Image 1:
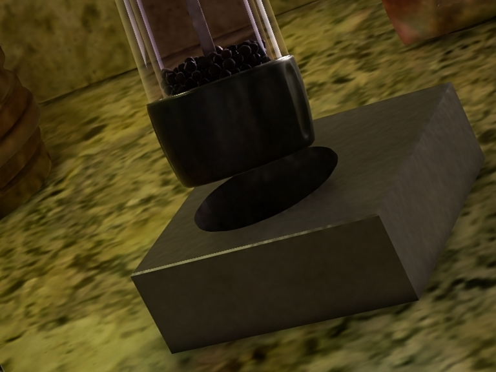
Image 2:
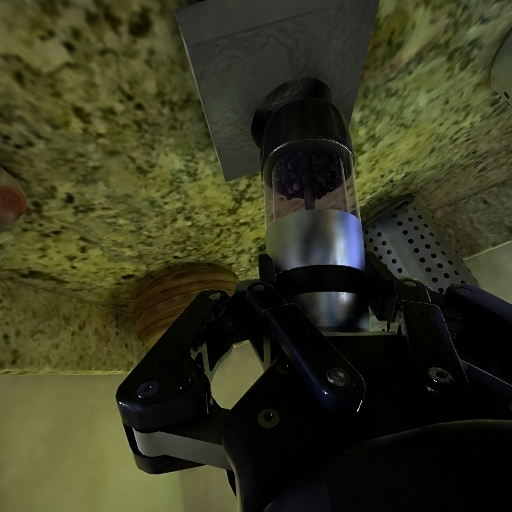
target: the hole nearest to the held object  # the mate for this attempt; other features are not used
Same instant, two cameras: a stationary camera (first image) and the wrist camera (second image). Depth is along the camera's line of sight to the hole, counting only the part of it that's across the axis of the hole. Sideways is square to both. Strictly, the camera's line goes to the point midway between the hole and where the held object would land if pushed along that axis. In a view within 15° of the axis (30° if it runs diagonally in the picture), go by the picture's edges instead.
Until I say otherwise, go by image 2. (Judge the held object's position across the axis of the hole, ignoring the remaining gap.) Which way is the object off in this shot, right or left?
It's off to the right.
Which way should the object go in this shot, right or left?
It should go left.
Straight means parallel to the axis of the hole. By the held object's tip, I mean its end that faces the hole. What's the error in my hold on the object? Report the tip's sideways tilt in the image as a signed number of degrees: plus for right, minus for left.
17°
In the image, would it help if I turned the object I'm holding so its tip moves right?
No
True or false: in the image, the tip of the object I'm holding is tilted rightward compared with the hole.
True
